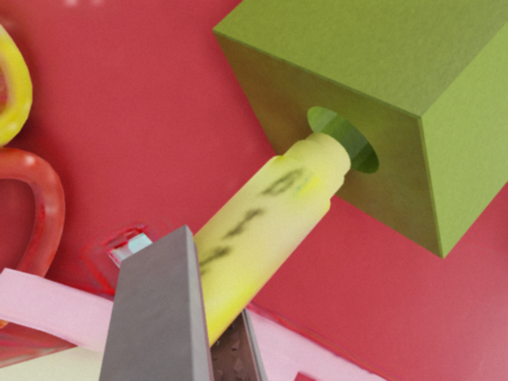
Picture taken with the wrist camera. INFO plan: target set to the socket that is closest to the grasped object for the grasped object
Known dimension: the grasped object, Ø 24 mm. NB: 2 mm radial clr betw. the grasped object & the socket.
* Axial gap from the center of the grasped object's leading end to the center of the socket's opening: 0.23 cm
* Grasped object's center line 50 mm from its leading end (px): [228, 261]
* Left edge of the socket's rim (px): [308, 110]
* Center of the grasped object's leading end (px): [328, 153]
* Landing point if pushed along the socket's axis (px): [332, 149]

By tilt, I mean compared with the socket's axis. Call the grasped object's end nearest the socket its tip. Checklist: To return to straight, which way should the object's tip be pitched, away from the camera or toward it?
The tip should be pitched 14° toward the camera.

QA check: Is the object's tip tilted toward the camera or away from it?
The tip is tilted 14° away from the camera.
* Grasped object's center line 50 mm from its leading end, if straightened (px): [222, 266]

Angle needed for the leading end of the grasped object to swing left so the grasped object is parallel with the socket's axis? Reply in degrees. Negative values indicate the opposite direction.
0
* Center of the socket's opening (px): [341, 141]
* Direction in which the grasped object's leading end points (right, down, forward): [0.63, -0.64, 0.44]
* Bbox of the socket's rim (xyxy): [307, 106, 379, 173]

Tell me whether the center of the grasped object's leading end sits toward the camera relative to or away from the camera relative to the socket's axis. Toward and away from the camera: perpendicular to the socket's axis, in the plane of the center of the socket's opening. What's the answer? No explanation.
Away
